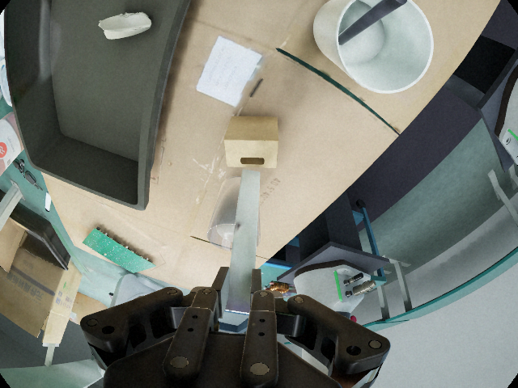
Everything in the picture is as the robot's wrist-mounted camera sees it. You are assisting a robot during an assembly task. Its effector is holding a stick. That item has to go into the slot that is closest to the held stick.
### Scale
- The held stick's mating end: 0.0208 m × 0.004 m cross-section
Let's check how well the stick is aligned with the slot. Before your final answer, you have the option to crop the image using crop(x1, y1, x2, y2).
crop(200, 120, 300, 220)
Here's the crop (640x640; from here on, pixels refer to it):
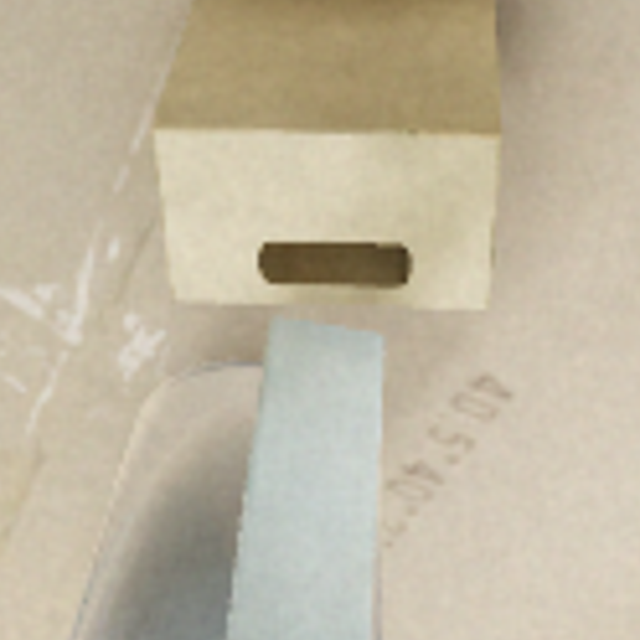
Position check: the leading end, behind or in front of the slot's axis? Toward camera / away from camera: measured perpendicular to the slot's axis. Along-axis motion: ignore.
Behind
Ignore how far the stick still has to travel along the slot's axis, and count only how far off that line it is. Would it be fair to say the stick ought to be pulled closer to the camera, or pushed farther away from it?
pulled
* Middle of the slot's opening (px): (334, 264)
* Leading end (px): (326, 331)
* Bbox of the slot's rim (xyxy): [257, 240, 411, 287]
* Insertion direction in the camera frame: [0.04, -0.72, 0.69]
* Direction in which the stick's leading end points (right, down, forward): [0.05, -0.74, 0.68]
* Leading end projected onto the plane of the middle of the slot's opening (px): (327, 325)
